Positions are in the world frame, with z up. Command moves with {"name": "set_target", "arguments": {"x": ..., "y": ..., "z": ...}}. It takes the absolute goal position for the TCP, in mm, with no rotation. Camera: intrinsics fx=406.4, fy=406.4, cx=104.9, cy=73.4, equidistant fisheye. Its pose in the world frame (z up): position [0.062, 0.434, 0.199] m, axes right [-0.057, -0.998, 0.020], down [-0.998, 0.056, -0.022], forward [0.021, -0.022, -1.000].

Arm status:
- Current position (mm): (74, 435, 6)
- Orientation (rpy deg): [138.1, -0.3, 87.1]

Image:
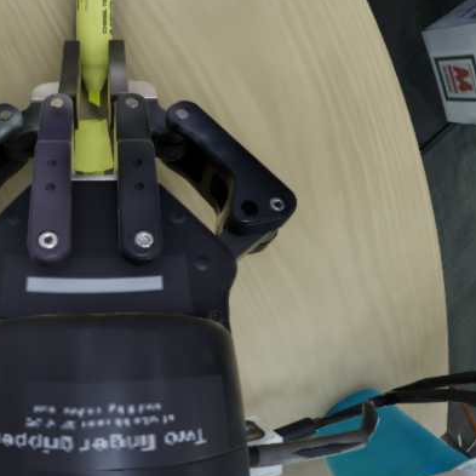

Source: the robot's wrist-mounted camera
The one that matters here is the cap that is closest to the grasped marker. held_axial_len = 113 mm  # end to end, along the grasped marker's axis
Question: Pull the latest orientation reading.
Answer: [138.1, -0.3, 87.1]
